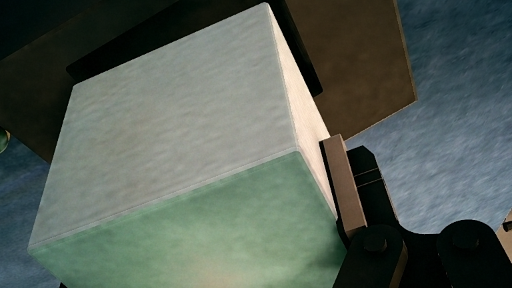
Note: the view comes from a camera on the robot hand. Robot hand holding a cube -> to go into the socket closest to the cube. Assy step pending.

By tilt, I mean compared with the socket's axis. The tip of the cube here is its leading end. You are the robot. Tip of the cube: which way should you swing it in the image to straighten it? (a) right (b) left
b
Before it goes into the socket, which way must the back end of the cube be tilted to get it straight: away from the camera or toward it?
The back end must be tilted 12.8° away from the camera.
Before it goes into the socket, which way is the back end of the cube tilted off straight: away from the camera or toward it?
The back end is tilted 12.8° toward the camera.
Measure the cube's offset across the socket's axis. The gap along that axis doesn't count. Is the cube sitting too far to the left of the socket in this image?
Yes
